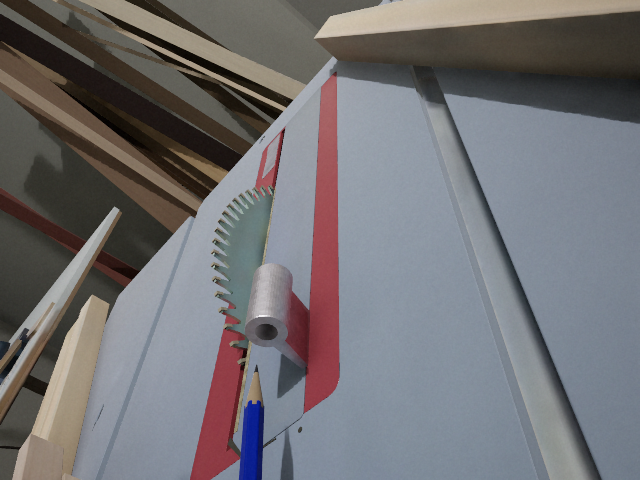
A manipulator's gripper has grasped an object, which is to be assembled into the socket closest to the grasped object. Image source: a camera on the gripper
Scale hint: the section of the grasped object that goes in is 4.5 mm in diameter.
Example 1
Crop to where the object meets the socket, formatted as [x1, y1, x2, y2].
[170, 270, 330, 430]
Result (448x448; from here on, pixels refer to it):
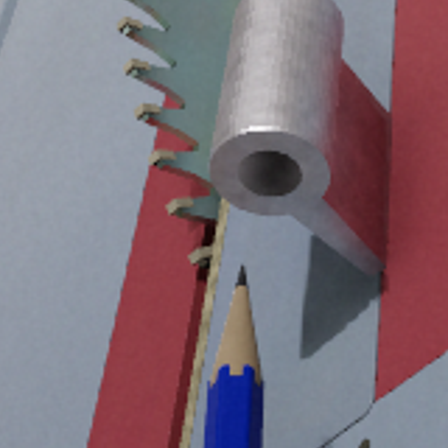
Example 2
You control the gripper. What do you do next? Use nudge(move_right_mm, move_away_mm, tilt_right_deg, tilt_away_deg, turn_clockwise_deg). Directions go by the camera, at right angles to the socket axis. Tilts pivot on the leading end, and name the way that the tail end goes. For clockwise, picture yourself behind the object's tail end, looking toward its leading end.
nudge(1.9, -0.1, -3, 6, 0)
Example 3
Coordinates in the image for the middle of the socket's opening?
(269, 174)
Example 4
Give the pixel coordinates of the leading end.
(242, 265)
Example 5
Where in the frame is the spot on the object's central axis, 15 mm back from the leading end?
(238, 352)
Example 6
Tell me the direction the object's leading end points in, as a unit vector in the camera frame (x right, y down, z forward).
[-0.06, -0.51, 0.86]
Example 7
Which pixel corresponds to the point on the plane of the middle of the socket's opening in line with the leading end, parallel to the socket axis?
(255, 172)
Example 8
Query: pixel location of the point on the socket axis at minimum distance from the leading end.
(257, 266)
